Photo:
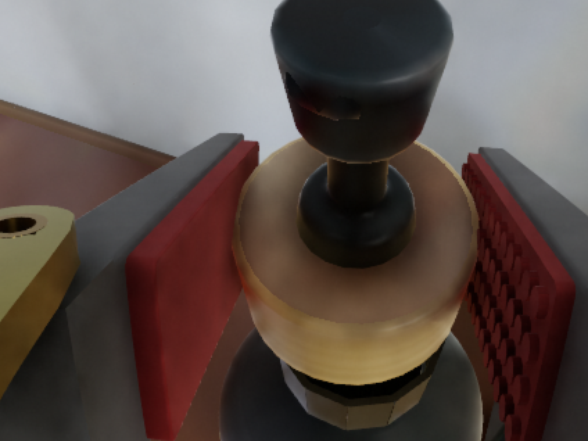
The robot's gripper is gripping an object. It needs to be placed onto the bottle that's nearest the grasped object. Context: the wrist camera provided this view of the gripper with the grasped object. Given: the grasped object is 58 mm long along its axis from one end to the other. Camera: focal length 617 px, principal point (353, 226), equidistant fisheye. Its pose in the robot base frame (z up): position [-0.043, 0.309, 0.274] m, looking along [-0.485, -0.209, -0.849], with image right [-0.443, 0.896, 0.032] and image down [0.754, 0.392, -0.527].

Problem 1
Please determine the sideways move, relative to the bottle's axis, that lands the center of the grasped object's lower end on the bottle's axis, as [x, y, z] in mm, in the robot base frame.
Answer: [3.1, 3.2, 0.0]
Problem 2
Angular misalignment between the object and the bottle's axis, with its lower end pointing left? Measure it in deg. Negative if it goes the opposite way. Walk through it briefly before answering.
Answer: Lower end at (353, 287)
50 mm back along its center line: (360, 73)
If it were straight, that would be at (368, 83)
The difference has a component of 8.8 px left
At about 9.1 px/mm, that's 8.8 / 9.1 = 1.0 mm
Its rear end leans asin(1.0 / 50) = 1° that way, so its lower end points right
Answer: -1
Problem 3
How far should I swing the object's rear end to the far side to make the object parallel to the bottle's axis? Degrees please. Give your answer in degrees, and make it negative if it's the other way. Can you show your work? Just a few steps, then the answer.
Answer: Lower end at (353, 287)
50 mm back along its center line: (360, 73)
If it were straight, that would be at (368, 83)
The difference has a component of 9.3 px to the far side
At about 6.31 px/mm, that's 9.3 / 6.31 = 1.5 mm
Its rear end leans asin(1.5 / 50) = 2° that way, so its lower end points to the near side
Answer: -2
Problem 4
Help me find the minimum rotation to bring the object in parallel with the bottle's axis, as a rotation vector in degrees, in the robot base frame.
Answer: [-2, 1, 0]
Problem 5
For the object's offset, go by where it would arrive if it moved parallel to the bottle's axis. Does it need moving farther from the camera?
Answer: No.
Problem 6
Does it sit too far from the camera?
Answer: Yes.
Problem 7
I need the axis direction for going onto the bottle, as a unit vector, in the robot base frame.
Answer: [0.00, 0.00, -1.00]
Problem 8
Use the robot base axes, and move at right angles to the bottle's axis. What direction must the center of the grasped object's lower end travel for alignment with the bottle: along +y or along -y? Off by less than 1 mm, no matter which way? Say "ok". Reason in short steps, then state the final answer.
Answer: Move right ≈ 1.8 mm, along [-0.37, 0.93, 0.00]
Move to the far side ≈ -4.1 mm, along [-0.93, -0.37, 0.00]
y: 1.8 × 0.93 + -4.1 × -0.37 = 3.2 mm
Answer: +y
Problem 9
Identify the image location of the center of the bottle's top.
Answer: (360, 323)
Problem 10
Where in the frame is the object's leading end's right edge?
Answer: (458, 295)
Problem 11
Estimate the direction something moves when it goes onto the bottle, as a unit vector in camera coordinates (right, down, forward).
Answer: [-0.03, 0.53, 0.85]
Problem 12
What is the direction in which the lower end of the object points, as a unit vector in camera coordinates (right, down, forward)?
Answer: [-0.02, 0.55, 0.83]
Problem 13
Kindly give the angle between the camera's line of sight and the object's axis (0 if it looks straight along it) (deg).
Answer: 28°
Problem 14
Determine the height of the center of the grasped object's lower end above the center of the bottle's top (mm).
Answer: 6.4 mm
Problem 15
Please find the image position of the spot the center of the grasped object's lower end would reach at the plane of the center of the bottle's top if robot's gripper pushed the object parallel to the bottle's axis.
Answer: (352, 302)
